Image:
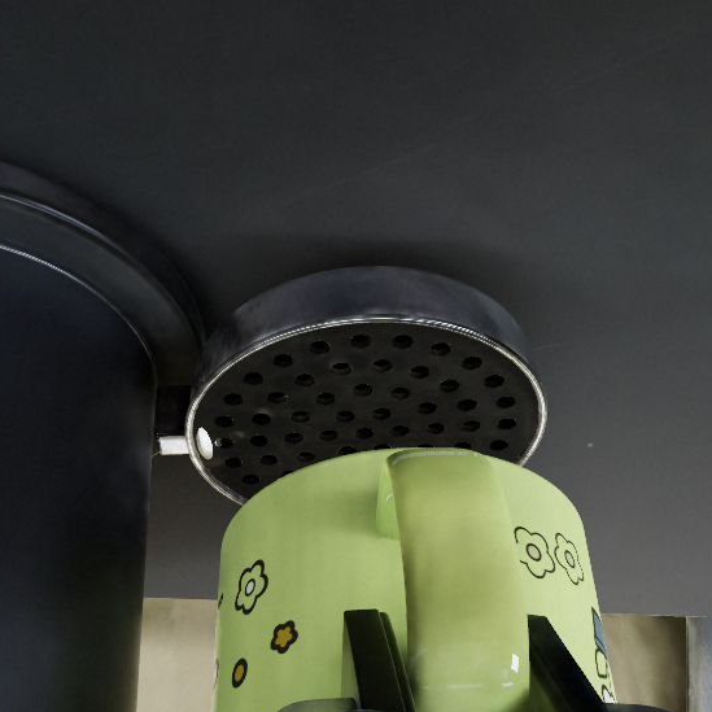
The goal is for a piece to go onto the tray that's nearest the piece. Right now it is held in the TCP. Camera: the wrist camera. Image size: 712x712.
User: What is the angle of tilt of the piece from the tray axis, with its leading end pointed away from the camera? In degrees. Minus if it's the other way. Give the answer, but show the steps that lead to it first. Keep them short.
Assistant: If it were straight, the piece would be seen about 63° from end-on
It's seen about 58° from end-on
Its tail end leans 63 - 58 = 5° nearer to the camera, so its leading end points further from the camera
Answer: 5
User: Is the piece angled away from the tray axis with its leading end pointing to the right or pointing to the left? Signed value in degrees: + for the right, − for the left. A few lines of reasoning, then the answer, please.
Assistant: Leading end at [399, 553]
20 mm back along its center line: [403, 629]
If it were straight, that would be at [405, 632]
The difference has a component of 1.1 px to the left
At about 4.49 px/mm, that's 1.1 / 4.49 = 0.2 mm
Its tail end leans asin(0.2 / 20) = 1° that way, so its leading end points to the right
Answer: 1
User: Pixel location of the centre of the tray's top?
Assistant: [349, 439]
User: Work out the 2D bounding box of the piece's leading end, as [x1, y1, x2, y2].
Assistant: [222, 443, 582, 635]
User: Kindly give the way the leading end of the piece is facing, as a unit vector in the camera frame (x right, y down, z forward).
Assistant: [0.01, -0.84, 0.54]
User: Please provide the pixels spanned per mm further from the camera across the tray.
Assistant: 2.2
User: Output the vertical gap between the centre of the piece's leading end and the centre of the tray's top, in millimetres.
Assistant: 33.3 mm
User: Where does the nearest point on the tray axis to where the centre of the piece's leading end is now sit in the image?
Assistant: [355, 556]
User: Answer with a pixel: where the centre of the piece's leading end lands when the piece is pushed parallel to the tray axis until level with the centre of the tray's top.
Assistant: [391, 434]
